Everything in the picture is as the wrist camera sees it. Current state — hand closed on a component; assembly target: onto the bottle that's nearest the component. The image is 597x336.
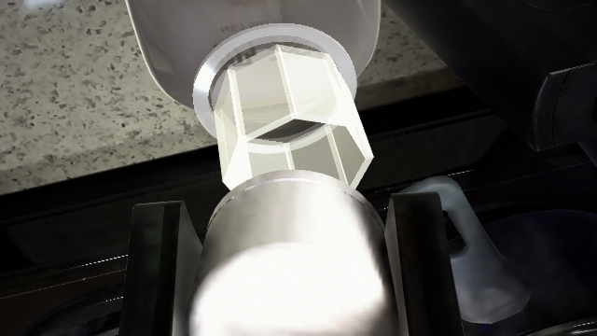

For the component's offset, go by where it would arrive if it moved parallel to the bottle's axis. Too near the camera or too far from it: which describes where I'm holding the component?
Too far from it.
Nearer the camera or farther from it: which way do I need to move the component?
Nearer the camera.
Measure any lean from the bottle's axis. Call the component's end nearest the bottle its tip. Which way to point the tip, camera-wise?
Toward the camera.
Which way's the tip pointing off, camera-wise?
Away from the camera.
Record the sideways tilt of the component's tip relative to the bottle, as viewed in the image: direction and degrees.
Right, 8°
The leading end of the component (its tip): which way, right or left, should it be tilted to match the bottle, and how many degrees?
Left, 8°
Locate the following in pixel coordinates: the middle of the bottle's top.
(299, 170)
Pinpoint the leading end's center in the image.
(297, 248)
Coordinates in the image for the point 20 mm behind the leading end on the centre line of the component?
(293, 325)
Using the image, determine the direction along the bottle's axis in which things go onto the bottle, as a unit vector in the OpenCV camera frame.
[-0.18, -0.71, 0.68]
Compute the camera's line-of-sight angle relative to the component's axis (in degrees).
33 deg
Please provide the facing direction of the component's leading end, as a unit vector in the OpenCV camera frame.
[0.02, -0.44, 0.90]
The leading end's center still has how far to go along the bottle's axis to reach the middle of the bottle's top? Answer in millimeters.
9.8 mm
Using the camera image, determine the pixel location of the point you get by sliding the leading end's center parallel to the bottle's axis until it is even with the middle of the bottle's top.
(287, 205)
